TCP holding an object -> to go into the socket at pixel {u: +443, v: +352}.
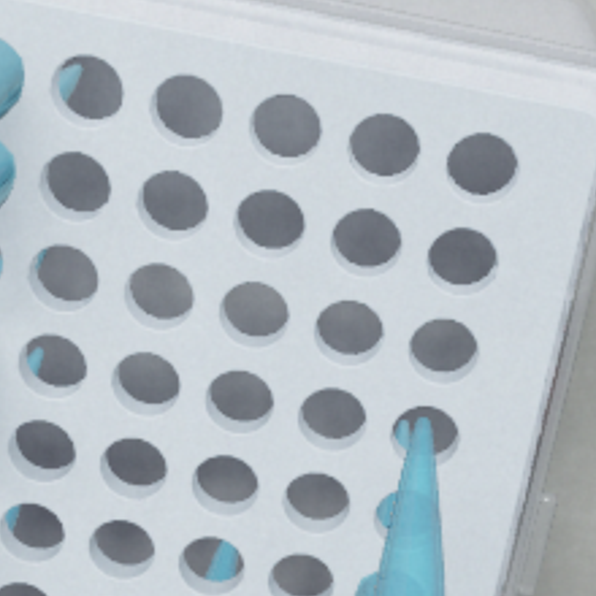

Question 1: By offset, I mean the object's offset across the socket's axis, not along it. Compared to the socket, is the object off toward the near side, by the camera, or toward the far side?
Toward the near side, 3.7 mm.

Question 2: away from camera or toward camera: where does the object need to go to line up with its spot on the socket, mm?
away from camera, 3.7 mm

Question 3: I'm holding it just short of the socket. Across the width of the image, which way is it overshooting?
To the left.

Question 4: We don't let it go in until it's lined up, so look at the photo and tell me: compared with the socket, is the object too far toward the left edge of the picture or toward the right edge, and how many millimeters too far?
Toward the left edge, 1.6 mm

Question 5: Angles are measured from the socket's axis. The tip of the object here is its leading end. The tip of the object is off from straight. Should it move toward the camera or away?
away

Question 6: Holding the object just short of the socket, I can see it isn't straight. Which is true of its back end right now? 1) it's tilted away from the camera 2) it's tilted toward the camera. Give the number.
1
